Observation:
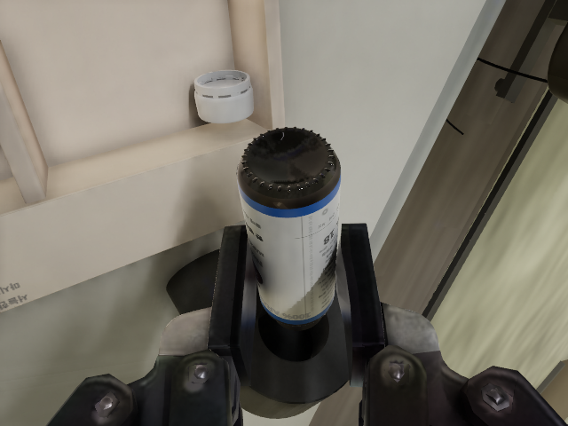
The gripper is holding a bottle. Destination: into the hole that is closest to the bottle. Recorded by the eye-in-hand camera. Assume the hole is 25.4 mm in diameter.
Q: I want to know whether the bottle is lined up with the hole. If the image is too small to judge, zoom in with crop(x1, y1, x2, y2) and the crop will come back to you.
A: crop(200, 96, 530, 426)
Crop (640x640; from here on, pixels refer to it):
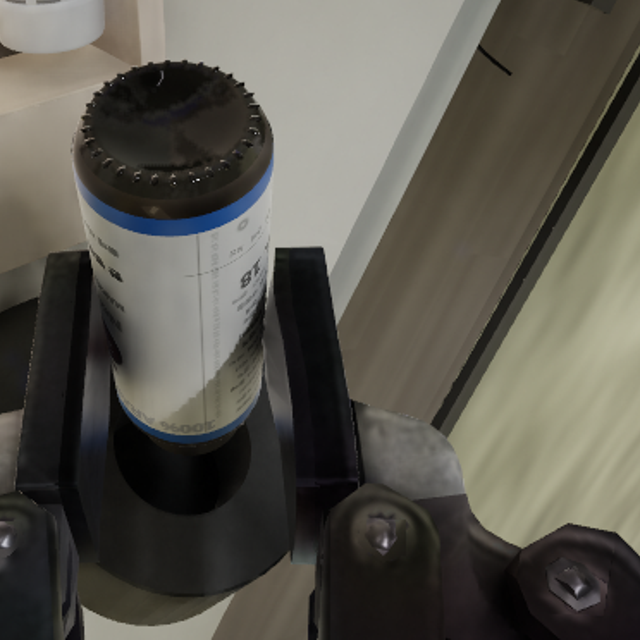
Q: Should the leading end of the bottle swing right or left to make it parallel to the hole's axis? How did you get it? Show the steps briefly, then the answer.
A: Leading end at [190, 407]
50 mm back along its center line: [178, 227]
If it were straight, that would be at [278, 274]
The difference has a component of 95.0 px left
At about 7.45 px/mm, that's 95.0 / 7.45 = 12.8 mm
Its tail end leans asin(12.8 / 50) = 15° that way, so its leading end points right
Answer: Left
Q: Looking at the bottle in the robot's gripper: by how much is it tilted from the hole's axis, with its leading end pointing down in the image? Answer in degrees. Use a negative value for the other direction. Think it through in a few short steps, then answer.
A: Leading end at [190, 407]
50 mm back along its center line: [178, 227]
If it were straight, that would be at [278, 274]
The difference has a component of 45.4 px up in the image
At about 6.66 px/mm, that's 45.4 / 6.66 = 6.8 mm
Its tail end leans asin(6.8 / 50) = 8° that way, so its leading end points down in the image
Answer: 8
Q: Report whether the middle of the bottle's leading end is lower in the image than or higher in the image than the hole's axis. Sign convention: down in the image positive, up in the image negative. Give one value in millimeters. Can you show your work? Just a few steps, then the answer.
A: Leading end at [190, 407], hole at [183, 443]
Gap along the axis ≈ 7.5 mm
Pushed straight in, it lands at [181, 421]
Its miss has a component of 22.1 px up in the image
Scale that way ≈ 5.37 px/mm
Offset = 22.1 / 5.37 = 4.1 mm
Answer: -4.1
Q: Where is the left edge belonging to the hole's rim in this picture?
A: [113, 438]
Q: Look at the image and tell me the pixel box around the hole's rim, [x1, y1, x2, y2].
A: [113, 376, 250, 515]
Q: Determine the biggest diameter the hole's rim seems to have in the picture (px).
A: 143 px
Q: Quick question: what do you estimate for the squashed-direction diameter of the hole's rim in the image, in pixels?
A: 132 px
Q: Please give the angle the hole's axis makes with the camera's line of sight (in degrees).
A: 22°
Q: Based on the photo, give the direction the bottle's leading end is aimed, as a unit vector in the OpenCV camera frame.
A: [0.06, 0.63, 0.77]
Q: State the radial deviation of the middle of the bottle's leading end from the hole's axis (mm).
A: 4.1 mm
